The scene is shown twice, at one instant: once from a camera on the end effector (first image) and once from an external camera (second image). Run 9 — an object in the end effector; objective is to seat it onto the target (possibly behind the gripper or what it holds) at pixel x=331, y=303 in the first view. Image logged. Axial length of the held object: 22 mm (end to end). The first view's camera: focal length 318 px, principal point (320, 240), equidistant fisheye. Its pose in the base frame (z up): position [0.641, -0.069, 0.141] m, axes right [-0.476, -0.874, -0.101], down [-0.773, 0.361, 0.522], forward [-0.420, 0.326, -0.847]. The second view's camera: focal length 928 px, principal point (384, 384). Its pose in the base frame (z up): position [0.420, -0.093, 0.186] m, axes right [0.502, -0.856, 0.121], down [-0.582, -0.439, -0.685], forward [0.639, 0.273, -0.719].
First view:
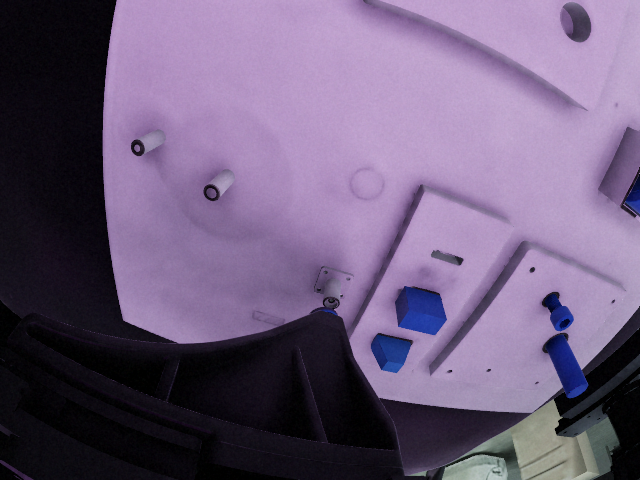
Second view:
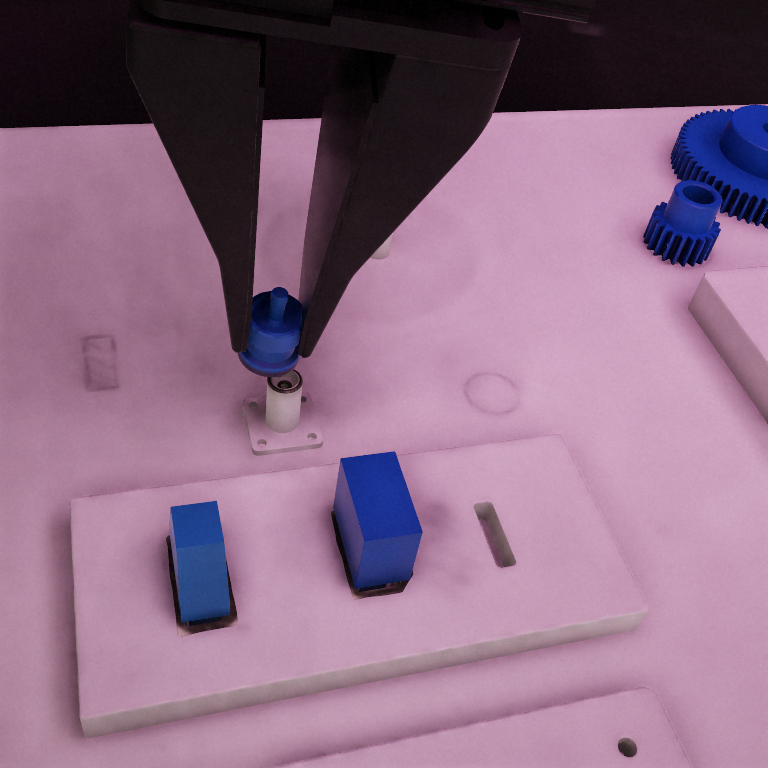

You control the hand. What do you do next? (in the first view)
Swing the object's tail end 10.1° left, pivoting on its leading end. Shift the object 3 mm right and 3 mm toward the camera. Then guide it straight on.
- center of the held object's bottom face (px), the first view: (322, 317)
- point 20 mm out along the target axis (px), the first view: (327, 334)
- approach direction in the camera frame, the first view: [0.10, -0.52, 0.85]
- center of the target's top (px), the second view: (285, 378)
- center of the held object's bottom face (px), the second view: (268, 353)
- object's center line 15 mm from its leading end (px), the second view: (276, 313)
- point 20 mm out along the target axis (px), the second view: (289, 316)
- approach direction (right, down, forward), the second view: [-0.12, 0.68, 0.72]
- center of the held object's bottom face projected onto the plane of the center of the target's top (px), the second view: (267, 373)
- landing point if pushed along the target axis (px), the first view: (324, 307)

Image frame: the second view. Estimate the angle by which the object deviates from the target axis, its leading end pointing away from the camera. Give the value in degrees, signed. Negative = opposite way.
+8.9

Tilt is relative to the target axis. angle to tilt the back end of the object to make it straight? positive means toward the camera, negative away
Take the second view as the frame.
-8.9°
